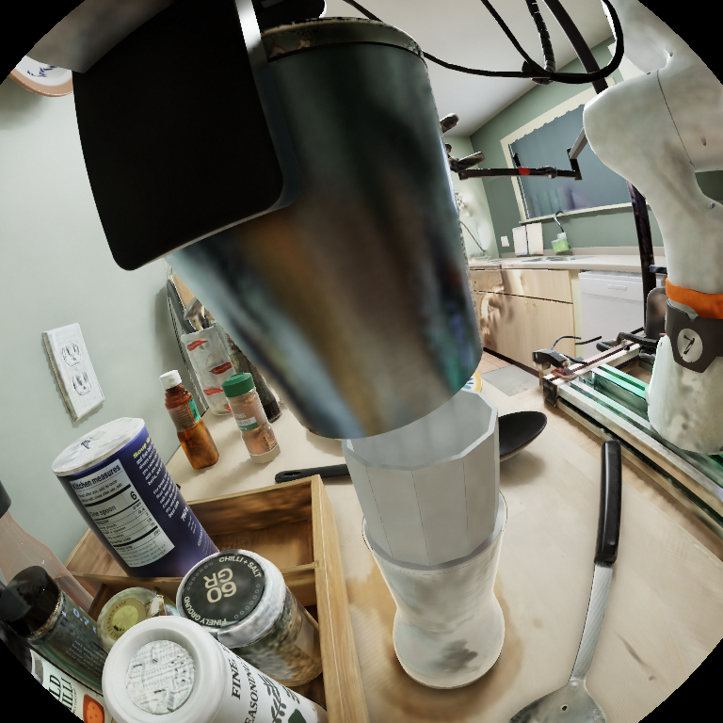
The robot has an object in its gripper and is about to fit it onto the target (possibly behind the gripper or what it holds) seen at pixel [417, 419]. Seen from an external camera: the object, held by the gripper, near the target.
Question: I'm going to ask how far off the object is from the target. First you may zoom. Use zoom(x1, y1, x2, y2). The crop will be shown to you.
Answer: zoom(170, 100, 620, 550)
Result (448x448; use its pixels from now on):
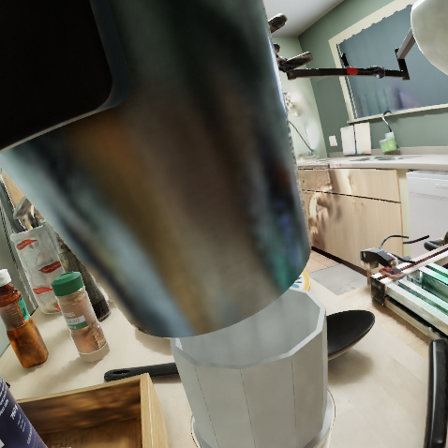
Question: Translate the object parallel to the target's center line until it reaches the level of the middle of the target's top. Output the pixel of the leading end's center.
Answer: [226, 325]
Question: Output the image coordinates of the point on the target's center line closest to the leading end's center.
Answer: [234, 257]
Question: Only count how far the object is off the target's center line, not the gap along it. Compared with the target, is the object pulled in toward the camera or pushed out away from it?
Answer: Pulled in
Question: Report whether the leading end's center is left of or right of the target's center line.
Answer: left
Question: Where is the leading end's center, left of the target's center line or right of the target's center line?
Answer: left
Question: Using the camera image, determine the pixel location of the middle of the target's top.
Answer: [246, 318]
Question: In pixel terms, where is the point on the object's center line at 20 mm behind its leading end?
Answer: [177, 188]
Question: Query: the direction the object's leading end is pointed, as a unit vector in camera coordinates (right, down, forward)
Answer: [0.40, 0.81, 0.44]
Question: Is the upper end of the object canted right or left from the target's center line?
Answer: left
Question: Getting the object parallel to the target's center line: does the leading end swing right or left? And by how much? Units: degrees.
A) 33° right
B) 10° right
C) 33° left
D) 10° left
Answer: D
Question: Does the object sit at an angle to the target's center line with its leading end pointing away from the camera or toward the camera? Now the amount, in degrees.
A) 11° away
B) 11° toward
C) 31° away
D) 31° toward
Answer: A
